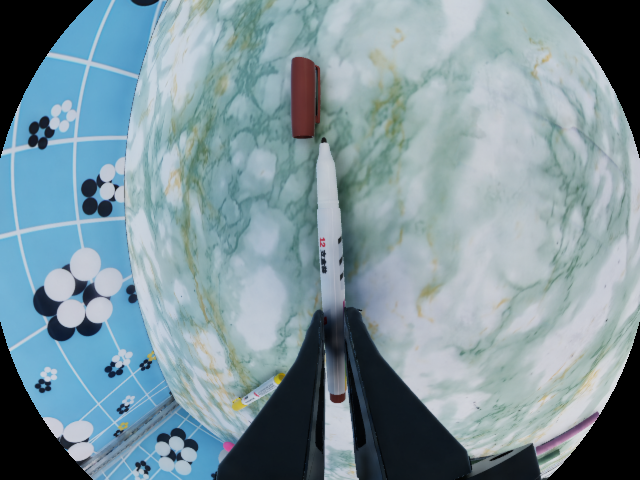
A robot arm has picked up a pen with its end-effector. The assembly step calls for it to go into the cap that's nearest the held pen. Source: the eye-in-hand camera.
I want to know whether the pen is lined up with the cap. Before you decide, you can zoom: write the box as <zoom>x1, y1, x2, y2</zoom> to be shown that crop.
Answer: <zoom>250, 100, 370, 220</zoom>
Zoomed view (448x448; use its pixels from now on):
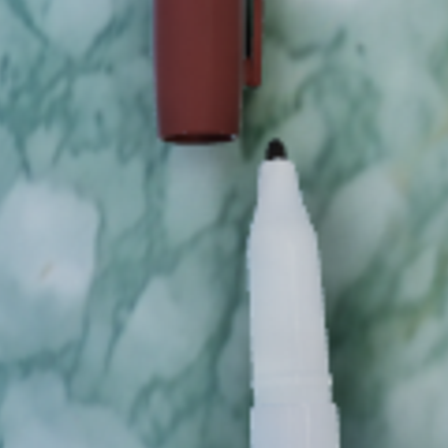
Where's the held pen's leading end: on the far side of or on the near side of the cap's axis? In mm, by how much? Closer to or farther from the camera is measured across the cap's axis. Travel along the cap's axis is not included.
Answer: Unclear from this view: probably between 9.0 mm to the near side and 5.0 mm to the far side. I'd look again from closer, or from another side.
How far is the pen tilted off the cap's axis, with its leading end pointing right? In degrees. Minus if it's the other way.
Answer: -3
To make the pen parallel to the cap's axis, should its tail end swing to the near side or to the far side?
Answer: far side
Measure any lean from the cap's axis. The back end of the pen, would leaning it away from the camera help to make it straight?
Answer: Yes
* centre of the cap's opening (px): (198, 139)
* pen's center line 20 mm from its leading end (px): (286, 298)
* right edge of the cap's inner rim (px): (235, 138)
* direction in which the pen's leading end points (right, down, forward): [-0.06, -1.00, -0.06]
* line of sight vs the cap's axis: 81°
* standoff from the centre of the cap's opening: 1.1 mm
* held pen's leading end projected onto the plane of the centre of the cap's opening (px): (275, 130)
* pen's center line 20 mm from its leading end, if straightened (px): (276, 301)
